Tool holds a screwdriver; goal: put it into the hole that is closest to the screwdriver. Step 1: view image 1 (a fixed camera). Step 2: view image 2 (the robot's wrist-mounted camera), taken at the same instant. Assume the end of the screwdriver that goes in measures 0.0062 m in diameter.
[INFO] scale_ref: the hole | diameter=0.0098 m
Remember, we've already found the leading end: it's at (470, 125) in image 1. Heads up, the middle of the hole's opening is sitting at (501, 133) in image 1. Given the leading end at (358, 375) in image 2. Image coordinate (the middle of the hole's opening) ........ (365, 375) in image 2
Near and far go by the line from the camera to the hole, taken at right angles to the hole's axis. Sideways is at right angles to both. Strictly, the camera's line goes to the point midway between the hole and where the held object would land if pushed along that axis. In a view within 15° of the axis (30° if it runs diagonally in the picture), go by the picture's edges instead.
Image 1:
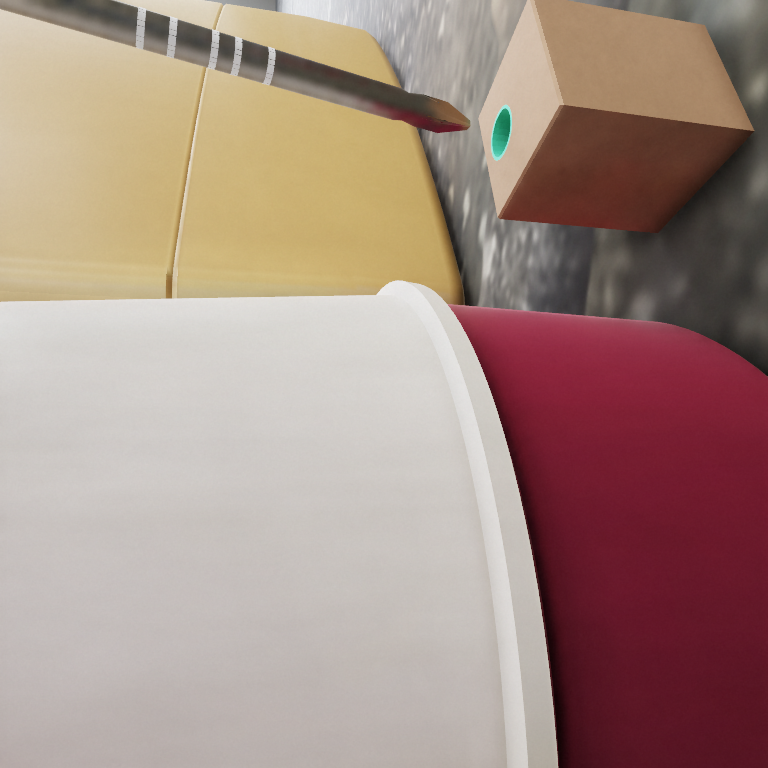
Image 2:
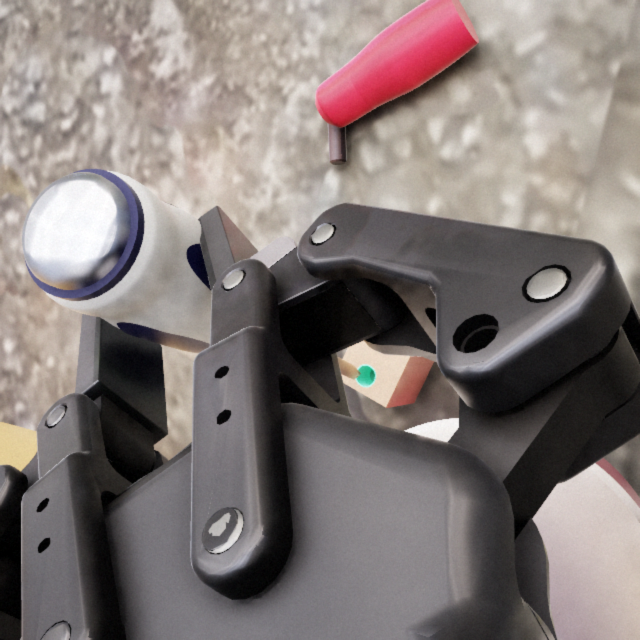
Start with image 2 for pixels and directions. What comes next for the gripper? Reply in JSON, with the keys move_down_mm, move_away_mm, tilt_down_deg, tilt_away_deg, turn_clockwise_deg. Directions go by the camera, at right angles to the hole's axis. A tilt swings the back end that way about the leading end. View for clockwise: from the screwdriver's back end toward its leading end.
{"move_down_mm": 0.6, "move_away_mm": -0.9, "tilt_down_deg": 9, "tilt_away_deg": 8, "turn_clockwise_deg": 0}
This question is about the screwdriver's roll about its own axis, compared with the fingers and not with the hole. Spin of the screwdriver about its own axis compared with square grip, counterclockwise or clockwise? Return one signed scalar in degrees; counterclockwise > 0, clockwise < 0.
11
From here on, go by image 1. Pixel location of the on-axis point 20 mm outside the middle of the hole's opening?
(413, 122)
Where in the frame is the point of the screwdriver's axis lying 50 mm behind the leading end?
(238, 57)
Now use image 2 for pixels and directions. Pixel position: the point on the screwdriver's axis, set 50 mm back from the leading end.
(325, 358)
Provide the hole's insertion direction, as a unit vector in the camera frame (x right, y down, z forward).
[0.45, 0.05, 0.89]
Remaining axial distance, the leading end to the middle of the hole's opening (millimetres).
7 mm
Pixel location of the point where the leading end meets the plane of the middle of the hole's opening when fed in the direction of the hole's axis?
(363, 374)
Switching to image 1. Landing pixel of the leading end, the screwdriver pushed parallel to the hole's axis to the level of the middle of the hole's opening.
(500, 129)
